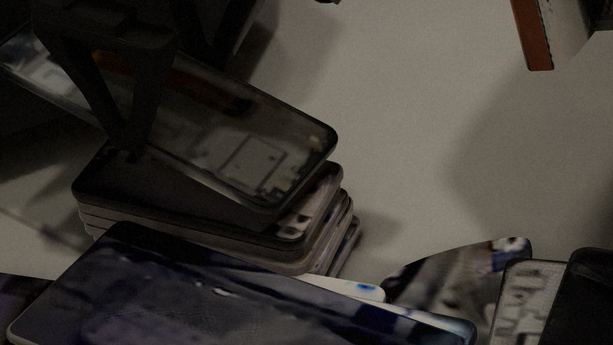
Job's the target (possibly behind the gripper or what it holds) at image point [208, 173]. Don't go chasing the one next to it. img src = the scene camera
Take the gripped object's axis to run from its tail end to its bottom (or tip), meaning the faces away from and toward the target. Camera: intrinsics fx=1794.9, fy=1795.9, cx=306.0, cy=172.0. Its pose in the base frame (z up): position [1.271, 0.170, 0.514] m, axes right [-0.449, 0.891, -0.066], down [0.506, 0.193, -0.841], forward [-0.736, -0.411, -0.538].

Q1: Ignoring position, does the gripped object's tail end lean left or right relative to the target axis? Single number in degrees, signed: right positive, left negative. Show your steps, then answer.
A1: Bottom at (162, 103)
10 mm back along its center line: (166, 88)
If it were straight, that would be at (160, 86)
The difference has a component of 5.8 px right
At about 2.08 px/mm, that's 5.8 / 2.08 = 2.8 mm
Its tail end leans asin(2.8 / 10) = 16° that way, so its bottom points left
So: 16
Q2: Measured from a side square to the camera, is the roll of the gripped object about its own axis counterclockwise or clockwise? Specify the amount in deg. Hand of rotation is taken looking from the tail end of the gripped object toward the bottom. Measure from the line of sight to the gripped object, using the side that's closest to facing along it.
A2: Clockwise, 22°
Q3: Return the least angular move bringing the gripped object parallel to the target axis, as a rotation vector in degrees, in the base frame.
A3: [19, 1, 0]
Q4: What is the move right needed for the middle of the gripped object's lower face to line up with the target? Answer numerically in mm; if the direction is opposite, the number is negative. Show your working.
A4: Bottom at (162, 103), target at (208, 173)
Gap along the axis ≈ 36.4 mm
Pushed straight on, it lands at (170, 166)
Its miss has a component of 37.1 px left
Scale that way ≈ 2.02 px/mm
Offset = 37.1 / 2.02 = 18.4 mm
So: 18.4
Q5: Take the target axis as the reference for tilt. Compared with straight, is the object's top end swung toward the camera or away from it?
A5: The top end is swung toward the camera.
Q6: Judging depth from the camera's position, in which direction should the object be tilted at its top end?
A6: Away from the camera's position
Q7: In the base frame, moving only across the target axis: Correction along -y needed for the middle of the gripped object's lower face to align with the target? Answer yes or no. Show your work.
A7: Move right ≈ 18.3 mm, along [-0.55, 0.83, 0.00]
Move farther from the camera ≈ -10.3 mm, along [-0.83, -0.55, 0.00]
y: 18.3 × 0.83 + -10.3 × -0.55 = 20.9 mm
So: No
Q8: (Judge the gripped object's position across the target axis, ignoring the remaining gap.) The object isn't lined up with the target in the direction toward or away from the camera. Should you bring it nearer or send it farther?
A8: Nearer
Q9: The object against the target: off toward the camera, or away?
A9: away
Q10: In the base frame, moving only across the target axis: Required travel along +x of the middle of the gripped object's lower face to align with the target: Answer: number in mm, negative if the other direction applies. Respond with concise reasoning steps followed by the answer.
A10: Move right ≈ 18.3 mm, along [-0.55, 0.83, 0.00]
Move farther from the camera ≈ -10.3 mm, along [-0.83, -0.55, 0.00]
x: 18.3 × -0.55 + -10.3 × -0.83 = -1.5 mm
So: -1.5
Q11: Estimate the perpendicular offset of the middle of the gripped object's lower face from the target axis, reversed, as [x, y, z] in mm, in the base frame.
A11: [-1.6, 21.0, 0.0]
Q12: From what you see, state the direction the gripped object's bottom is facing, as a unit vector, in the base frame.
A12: [0.02, -0.32, -0.95]
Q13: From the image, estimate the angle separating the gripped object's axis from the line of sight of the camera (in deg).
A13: 52°
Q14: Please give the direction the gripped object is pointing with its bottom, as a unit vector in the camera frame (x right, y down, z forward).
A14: [-0.24, 0.74, 0.63]
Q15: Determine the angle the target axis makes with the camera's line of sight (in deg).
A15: 58°
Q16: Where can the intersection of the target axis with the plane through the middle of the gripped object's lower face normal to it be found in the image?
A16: (201, 110)
